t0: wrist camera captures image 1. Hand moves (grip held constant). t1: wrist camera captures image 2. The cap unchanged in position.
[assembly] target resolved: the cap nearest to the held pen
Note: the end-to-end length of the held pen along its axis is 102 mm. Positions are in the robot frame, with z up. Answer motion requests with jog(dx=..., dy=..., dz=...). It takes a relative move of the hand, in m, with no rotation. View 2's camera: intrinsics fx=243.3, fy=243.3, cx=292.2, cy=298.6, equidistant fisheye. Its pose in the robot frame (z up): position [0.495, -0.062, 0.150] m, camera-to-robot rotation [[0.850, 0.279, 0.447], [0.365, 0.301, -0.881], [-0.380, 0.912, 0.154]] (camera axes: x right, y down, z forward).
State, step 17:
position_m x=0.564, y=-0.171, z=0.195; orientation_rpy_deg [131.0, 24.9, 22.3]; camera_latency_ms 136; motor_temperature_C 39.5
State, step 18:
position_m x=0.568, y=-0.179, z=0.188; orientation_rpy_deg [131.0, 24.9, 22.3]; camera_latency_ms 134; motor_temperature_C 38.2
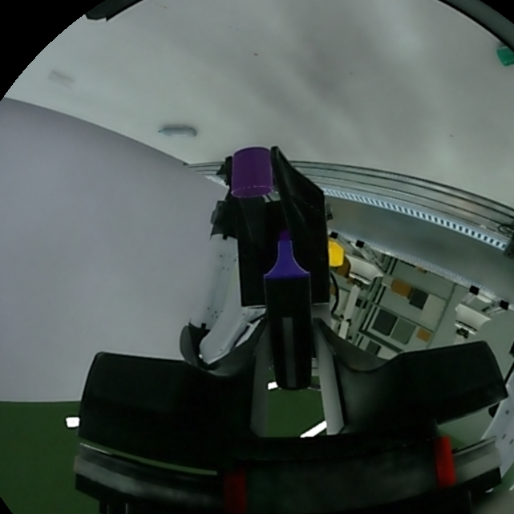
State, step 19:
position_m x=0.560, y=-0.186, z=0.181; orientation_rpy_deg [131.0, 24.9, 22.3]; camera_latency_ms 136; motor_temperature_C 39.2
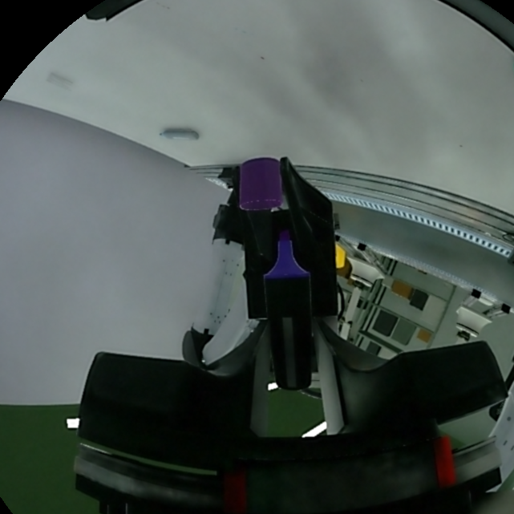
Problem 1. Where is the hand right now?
x=0.560, y=-0.186, z=0.181
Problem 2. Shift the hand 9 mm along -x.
jog(dx=-0.009, dy=0.000, dz=0.000)
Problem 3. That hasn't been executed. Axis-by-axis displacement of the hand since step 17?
x=-0.004, y=-0.015, z=-0.014
